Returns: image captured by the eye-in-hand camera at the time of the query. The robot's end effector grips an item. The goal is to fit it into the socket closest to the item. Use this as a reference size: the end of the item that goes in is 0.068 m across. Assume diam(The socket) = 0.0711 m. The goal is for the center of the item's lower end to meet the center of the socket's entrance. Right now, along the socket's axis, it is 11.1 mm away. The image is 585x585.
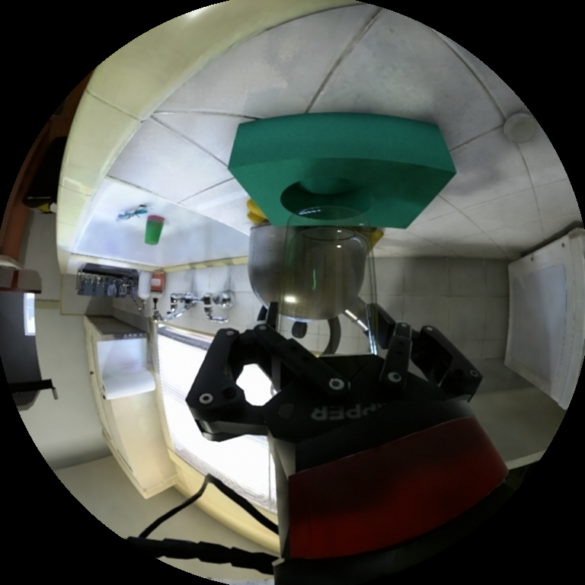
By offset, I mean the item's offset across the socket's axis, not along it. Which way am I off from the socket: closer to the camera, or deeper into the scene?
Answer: Deeper into the scene.
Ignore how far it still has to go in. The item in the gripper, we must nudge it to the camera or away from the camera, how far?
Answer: To the camera, 7.2 mm.
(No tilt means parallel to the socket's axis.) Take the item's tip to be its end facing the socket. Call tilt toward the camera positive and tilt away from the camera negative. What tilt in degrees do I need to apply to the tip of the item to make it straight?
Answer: -4°
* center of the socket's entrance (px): (326, 202)
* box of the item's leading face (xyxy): [289, 204, 366, 229]
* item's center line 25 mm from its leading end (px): (328, 250)
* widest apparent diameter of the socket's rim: 93 px
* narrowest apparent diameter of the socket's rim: 43 px
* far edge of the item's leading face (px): (328, 229)
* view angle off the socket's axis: 62°
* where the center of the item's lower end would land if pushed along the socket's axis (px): (328, 206)
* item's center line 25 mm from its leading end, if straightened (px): (328, 249)
